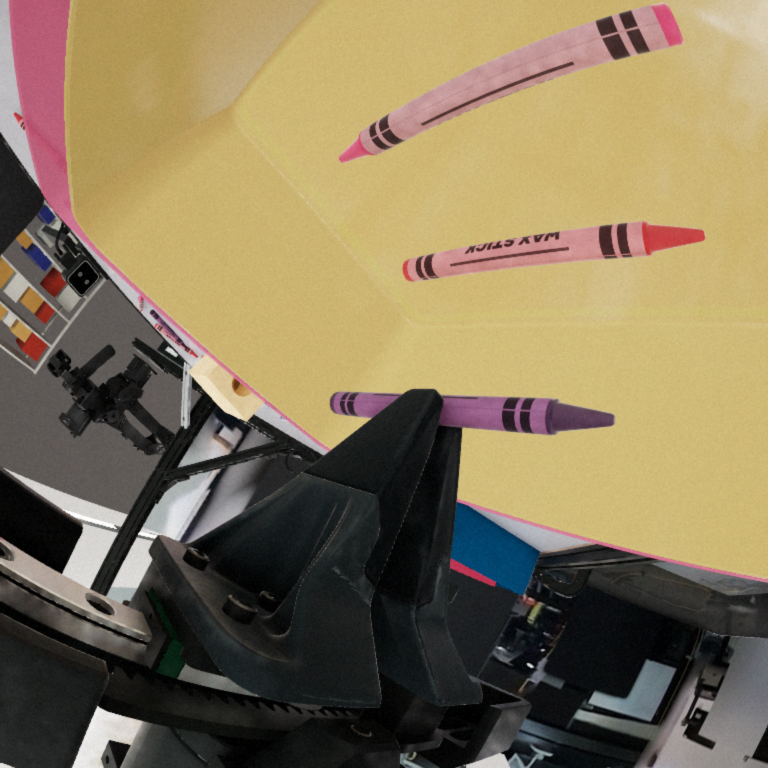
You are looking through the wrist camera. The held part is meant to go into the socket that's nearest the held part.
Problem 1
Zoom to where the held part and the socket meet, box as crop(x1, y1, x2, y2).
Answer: crop(230, 280, 450, 500)
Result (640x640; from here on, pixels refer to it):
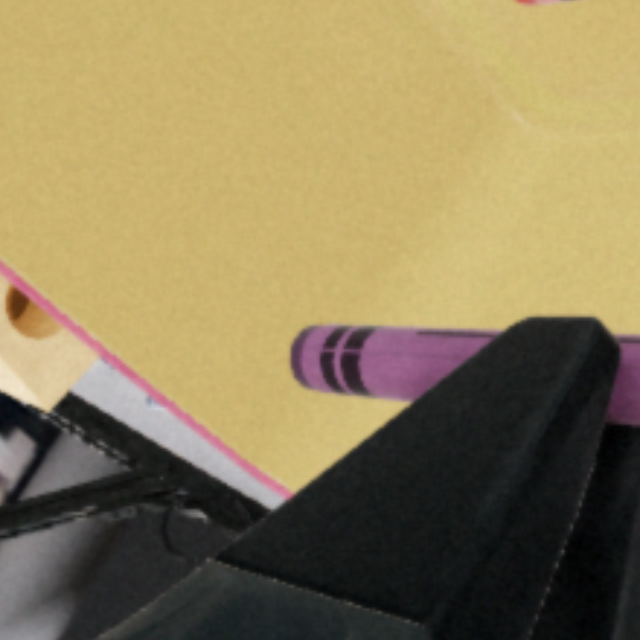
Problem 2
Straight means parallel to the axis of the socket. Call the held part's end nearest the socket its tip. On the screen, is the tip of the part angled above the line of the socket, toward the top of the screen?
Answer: No
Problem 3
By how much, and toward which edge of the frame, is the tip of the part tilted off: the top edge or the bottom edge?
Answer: 5° toward the bottom edge
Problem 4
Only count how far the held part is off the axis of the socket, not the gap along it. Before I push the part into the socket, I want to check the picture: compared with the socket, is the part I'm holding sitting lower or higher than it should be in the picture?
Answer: higher
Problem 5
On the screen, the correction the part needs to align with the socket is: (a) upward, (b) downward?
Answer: (b) downward
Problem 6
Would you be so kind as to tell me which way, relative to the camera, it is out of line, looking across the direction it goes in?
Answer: Away from the camera
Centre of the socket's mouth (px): (39, 302)
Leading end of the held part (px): (314, 357)
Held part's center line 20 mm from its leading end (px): (423, 365)
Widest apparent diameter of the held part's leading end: 66 px
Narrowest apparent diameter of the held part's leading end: 53 px
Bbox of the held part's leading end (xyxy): [287, 324, 340, 390]
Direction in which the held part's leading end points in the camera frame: [-0.68, -0.01, 0.73]
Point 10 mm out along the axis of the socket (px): (60, 307)
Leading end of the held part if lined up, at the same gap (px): (299, 361)
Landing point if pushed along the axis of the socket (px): (50, 300)
